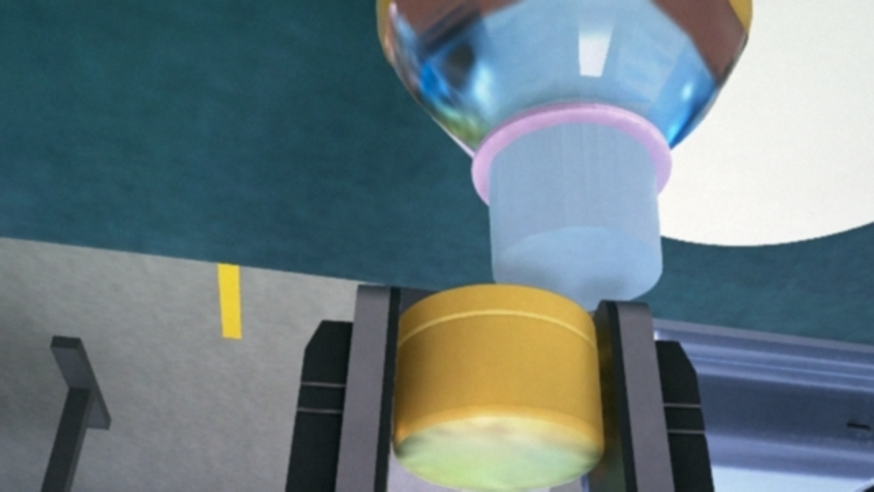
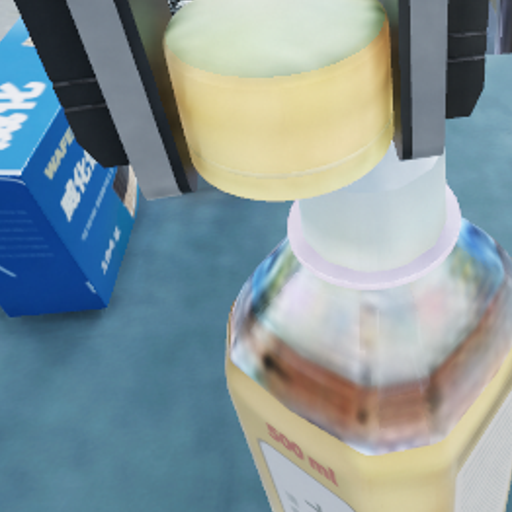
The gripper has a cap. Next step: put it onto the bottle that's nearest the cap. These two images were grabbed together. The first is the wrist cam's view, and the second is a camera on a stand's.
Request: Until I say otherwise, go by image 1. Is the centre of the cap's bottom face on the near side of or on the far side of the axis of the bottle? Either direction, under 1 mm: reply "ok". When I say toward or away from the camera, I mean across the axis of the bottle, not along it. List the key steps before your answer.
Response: Image 1: leading end at (494, 334), bottle at (576, 272)
Image 2: leading end at (293, 134), bottle at (368, 140)
Let g be the gap along the axis, d the offset away from image 1's camera, and s the offset to the right in image 1
s ≈ -13.3 mm
In image 1 it looks 9.4 mm out along the axis: 0.86 g + 0.51 d + 0.03 s = 9.4
In image 2 it looks 2.1 mm out along the axis: 0.77 g - 0.61 d + 0.16 s = 2.1
Solving: g = 8.9 mm, d = 4.3 mm
Final answer: Far side
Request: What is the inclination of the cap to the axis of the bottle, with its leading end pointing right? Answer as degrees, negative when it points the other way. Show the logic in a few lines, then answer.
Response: Leading end at (494, 334)
20 mm back along its center line: (496, 453)
If it were straight, that would be at (493, 454)
The difference has a component of 2.7 px right
At about 6.71 px/mm, that's 2.7 / 6.71 = 0.4 mm
Its back end leans asin(0.4 / 20) = 1° that way, so its leading end points left
Final answer: -1
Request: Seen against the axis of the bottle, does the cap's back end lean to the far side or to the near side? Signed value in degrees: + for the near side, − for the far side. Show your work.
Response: If it were straight, the cap would be seen about 63° from end-on
It's seen about 62° from end-on
Its back end leans 63 - 62 = 1° to the near side, so its leading end points to the far side
Final answer: 1
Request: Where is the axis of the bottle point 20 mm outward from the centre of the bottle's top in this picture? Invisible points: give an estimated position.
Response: (582, 388)
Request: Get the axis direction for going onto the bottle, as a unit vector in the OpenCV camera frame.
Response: [0.04, -0.84, 0.53]
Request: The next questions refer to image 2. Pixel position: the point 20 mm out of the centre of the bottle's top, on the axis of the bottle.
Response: (360, 44)
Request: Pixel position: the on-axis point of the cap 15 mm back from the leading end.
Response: (280, 53)
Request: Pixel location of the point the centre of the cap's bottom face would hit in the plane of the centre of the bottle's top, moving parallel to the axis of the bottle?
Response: (301, 174)
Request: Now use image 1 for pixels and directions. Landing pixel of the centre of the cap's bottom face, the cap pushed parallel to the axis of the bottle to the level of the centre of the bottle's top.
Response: (494, 287)
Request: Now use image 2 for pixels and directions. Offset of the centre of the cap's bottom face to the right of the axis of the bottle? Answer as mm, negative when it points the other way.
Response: -12.3
